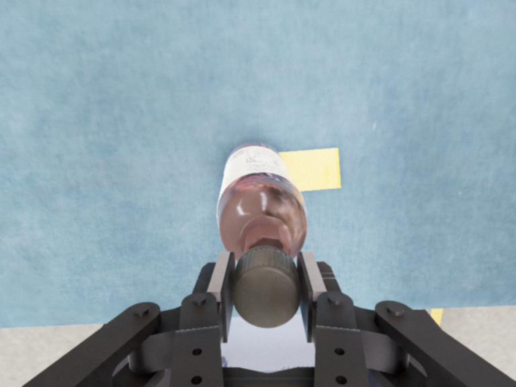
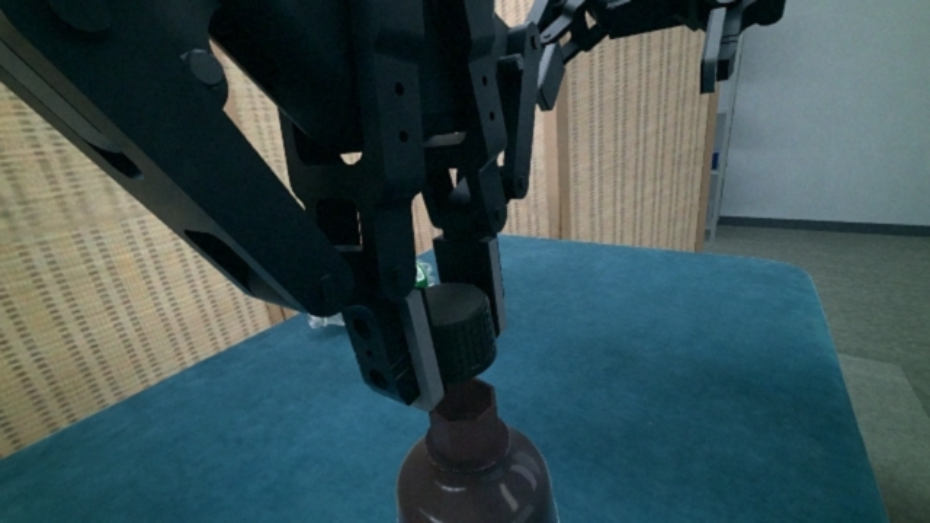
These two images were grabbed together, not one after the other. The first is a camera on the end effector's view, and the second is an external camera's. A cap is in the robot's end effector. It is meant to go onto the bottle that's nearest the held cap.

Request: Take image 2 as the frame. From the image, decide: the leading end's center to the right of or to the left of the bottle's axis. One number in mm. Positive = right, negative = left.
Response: -1.8

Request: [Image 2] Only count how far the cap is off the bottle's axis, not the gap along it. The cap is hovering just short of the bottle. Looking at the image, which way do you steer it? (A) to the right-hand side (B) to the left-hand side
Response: A

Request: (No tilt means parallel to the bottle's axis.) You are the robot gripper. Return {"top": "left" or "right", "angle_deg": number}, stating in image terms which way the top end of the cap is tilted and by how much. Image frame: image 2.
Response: {"top": "left", "angle_deg": 4.1}

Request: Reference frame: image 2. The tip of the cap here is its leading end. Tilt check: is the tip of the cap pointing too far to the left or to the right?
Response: right

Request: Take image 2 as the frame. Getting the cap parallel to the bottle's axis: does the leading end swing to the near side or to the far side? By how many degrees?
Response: Near side, 2.0°

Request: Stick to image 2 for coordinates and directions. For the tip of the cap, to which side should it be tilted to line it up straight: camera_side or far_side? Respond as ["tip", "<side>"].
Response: ["tip", "camera_side"]
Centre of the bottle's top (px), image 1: (267, 256)
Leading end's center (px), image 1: (266, 275)
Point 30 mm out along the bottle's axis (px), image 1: (273, 288)
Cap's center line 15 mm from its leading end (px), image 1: (266, 292)
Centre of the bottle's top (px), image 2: (462, 398)
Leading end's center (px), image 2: (451, 353)
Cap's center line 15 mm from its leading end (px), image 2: (443, 315)
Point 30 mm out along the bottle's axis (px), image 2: (453, 323)
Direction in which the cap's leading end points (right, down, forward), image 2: [0.16, 0.91, 0.38]
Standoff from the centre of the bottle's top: 19.7 mm
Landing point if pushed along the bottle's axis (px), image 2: (457, 401)
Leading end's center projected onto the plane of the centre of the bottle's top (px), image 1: (263, 255)
